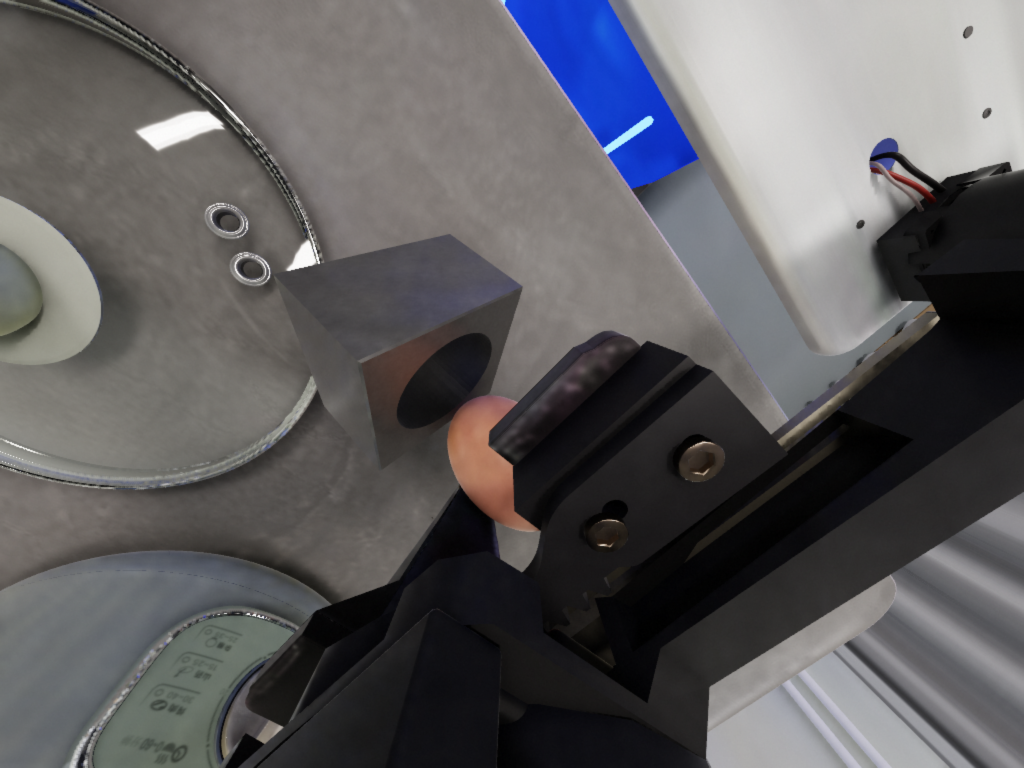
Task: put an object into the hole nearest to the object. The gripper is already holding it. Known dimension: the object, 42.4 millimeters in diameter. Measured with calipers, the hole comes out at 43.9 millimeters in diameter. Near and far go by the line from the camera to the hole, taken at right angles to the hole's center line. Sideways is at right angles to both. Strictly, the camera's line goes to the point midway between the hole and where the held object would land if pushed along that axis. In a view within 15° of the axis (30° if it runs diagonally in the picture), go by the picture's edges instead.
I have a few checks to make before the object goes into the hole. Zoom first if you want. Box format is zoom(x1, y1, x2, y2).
zoom(320, 290, 520, 490)
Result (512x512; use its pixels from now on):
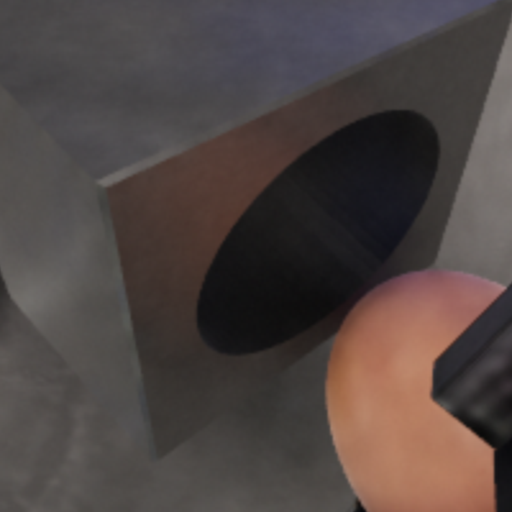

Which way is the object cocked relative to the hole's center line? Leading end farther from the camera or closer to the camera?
farther

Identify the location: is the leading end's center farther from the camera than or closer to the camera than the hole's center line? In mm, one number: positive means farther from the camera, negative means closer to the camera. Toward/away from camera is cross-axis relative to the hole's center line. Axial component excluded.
27.9

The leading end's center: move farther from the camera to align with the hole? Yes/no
no

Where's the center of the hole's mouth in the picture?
[330, 238]

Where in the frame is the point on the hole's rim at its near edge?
[271, 180]

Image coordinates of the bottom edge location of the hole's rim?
[218, 352]

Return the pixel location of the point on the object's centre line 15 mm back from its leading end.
[424, 362]

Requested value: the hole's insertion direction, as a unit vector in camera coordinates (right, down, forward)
[-0.73, -0.62, 0.28]

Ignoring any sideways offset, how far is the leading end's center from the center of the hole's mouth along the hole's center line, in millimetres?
1.0 mm

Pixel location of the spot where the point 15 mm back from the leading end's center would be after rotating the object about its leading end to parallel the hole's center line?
[434, 355]

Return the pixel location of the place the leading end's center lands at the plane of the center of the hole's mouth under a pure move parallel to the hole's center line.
[370, 294]
